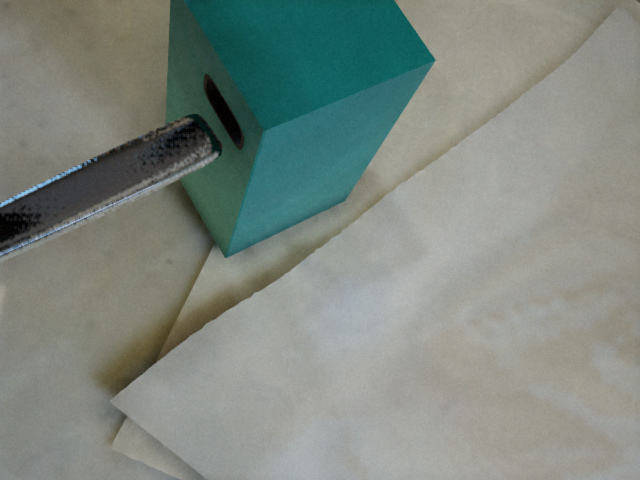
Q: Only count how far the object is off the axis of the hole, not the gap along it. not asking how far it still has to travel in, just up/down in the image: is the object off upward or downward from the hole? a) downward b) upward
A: a
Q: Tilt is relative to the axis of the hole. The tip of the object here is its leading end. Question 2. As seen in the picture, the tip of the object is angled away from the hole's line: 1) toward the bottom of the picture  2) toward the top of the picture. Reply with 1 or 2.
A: 2
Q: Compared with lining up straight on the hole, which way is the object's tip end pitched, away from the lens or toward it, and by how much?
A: Away from the lens, 3°
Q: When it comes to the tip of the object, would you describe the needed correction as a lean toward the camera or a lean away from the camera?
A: Toward
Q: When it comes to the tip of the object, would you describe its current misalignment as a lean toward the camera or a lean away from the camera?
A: Away
